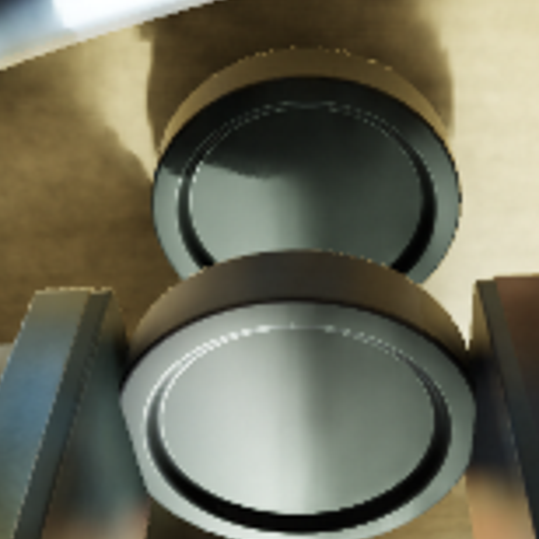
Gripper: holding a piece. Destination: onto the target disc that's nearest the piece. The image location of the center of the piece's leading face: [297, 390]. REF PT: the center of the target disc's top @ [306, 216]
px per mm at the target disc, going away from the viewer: 7.9
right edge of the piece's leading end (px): [470, 388]
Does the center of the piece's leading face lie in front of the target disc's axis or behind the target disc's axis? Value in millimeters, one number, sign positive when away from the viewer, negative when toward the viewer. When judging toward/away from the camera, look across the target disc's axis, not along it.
6.7
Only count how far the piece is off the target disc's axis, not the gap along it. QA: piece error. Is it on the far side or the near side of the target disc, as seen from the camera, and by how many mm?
Far side, 6.7 mm
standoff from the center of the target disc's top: 17.5 mm
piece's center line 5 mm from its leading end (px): [297, 430]
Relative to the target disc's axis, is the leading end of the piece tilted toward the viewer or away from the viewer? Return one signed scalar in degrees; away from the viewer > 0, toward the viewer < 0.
3.8
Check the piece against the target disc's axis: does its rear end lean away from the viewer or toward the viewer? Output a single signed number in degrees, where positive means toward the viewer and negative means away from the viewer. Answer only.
3.8
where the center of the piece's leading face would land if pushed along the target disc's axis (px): [297, 267]
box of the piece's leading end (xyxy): [126, 246, 470, 498]
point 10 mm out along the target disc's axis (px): [307, 281]
